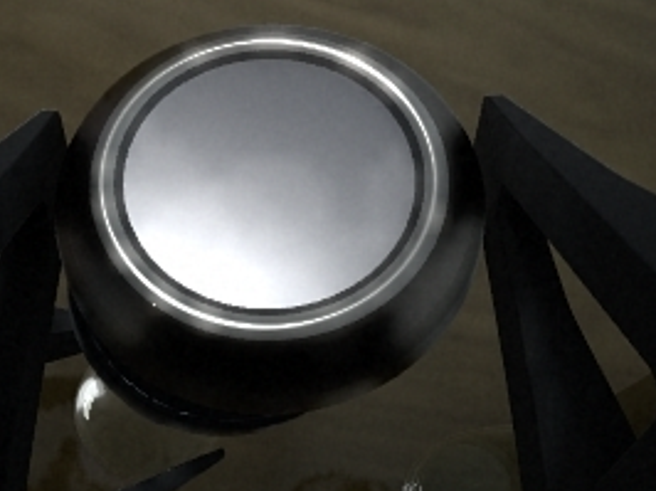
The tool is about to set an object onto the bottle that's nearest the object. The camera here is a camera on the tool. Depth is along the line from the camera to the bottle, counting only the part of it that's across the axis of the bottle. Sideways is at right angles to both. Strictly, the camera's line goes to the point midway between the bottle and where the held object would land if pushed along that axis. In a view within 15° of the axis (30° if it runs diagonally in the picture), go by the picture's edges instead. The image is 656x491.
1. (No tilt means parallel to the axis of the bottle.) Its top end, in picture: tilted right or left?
left
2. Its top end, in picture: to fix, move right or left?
right
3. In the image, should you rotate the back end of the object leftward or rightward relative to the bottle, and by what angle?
Rightward, 13°
